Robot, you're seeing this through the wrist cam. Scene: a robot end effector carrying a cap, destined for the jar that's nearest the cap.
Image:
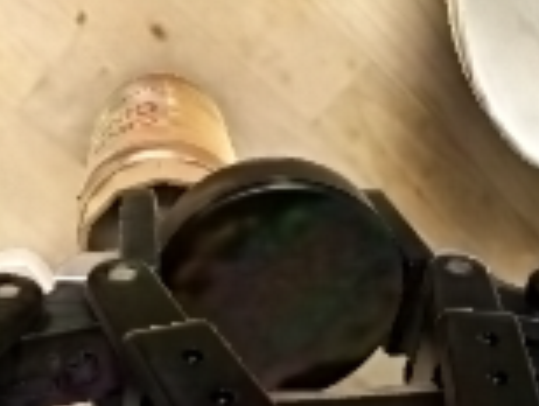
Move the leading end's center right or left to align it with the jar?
left
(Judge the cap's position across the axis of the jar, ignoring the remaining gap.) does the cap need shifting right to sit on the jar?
no
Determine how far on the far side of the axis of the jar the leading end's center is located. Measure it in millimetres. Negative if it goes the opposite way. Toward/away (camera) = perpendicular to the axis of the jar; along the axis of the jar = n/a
-7.9
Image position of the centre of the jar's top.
(166,257)
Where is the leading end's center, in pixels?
(269,266)
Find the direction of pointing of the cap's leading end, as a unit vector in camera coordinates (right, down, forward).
[0.00, -0.29, 0.96]
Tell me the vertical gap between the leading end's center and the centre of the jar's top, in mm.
27.5
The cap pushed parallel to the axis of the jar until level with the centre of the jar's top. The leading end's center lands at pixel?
(250,210)
